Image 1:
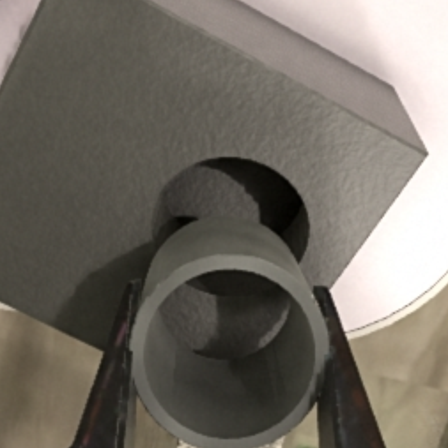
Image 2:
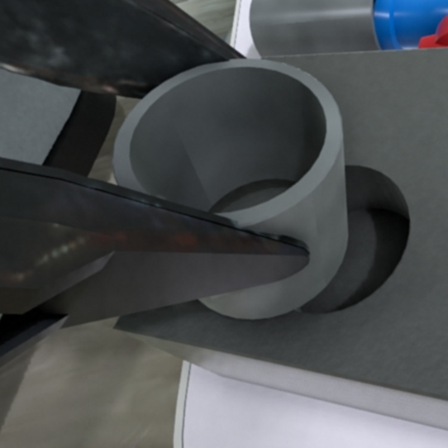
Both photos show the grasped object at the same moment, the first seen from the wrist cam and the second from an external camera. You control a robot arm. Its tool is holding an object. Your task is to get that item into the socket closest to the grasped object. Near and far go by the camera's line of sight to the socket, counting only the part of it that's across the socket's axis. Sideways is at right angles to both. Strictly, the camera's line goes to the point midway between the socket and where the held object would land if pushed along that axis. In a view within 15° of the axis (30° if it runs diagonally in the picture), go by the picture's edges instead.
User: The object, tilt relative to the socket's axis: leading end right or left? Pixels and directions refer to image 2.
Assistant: left
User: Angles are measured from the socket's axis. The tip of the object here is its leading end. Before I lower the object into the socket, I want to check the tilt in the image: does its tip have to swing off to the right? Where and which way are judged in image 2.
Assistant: Yes
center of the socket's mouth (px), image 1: [229, 229]
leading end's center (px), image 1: [224, 293]
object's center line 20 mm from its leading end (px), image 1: [227, 326]
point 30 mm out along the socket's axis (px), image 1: [222, 317]
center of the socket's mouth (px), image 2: [331, 231]
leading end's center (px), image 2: [266, 236]
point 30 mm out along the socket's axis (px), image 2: [264, 146]
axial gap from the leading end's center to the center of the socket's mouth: 5.8 mm
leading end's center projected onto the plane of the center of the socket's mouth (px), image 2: [278, 249]
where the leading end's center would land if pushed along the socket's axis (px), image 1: [225, 277]
